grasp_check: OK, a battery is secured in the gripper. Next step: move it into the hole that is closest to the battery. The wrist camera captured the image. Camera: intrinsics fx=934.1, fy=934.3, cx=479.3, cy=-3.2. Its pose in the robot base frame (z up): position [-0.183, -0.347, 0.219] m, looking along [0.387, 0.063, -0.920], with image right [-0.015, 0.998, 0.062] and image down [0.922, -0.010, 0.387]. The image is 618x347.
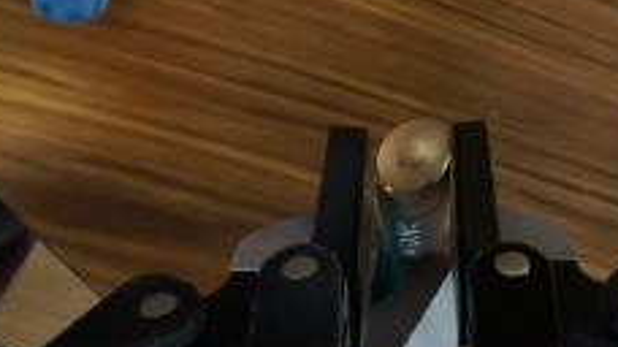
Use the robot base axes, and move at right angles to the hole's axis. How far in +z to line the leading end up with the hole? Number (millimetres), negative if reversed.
9

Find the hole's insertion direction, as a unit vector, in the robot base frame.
[0.96, 0.01, -0.27]

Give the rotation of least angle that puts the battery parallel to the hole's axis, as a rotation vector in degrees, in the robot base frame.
[0, -23, 0]

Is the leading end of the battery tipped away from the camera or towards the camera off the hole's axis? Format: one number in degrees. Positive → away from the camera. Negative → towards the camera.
23

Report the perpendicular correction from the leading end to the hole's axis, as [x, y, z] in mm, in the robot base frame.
[2.5, -10.8, 8.6]

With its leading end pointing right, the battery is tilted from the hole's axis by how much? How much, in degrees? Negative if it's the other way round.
1

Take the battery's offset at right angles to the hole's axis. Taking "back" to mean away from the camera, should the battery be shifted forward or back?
forward

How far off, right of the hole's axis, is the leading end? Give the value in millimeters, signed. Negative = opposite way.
11

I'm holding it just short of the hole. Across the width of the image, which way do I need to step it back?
To the left.

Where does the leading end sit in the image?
(414, 228)

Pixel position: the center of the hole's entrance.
(366, 278)

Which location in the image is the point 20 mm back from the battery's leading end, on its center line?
(413, 202)

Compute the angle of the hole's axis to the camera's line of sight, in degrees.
35

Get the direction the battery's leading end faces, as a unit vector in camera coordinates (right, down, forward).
[-0.05, 0.48, 0.87]

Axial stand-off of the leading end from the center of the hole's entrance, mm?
5 mm

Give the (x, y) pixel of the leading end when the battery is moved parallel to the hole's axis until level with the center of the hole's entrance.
(415, 242)

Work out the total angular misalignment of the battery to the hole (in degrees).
23
